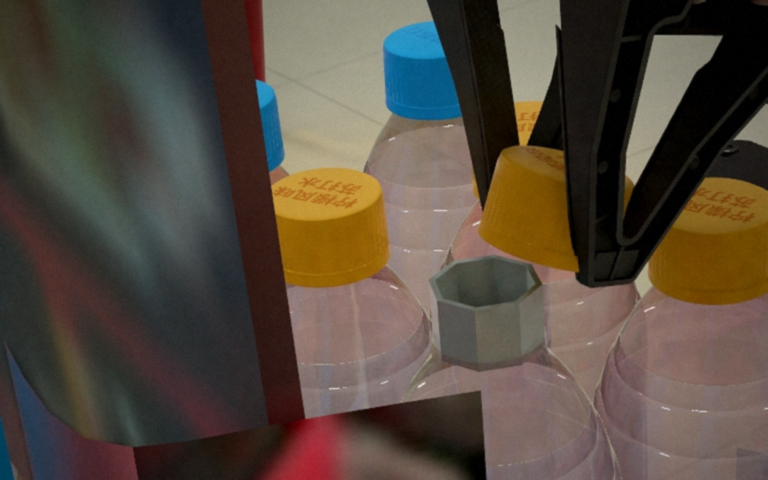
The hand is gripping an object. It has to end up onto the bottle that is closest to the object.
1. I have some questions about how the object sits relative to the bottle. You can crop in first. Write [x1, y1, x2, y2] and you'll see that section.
[340, 90, 730, 480]
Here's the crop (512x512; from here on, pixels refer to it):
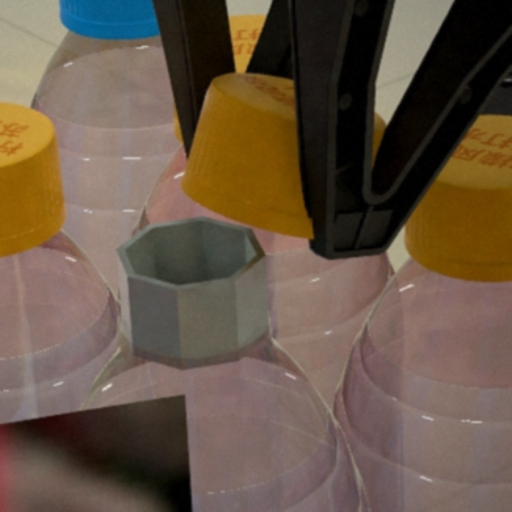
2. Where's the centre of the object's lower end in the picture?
(271, 206)
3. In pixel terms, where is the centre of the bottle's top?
(190, 251)
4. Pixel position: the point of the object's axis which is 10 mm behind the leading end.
(286, 150)
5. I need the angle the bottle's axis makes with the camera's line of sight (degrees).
61
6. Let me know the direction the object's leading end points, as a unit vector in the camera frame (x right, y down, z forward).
[-0.23, 0.94, 0.27]
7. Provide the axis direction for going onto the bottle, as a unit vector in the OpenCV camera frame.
[0.08, 0.89, 0.46]
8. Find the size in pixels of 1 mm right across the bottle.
5.8
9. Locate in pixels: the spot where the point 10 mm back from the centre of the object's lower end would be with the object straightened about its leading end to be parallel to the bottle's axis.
(269, 153)
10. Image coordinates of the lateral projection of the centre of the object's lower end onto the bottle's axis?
(186, 197)
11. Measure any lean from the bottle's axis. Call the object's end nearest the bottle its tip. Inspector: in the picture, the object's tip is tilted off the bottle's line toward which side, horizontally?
Left
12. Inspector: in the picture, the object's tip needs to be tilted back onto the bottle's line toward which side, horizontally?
Right
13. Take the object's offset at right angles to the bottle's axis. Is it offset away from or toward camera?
Toward
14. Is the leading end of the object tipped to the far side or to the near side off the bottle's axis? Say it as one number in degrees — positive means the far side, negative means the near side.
-12
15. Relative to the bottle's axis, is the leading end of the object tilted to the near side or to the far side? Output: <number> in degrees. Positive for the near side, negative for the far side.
12
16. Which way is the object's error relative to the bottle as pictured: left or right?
Right
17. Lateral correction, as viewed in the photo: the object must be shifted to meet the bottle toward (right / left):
Left
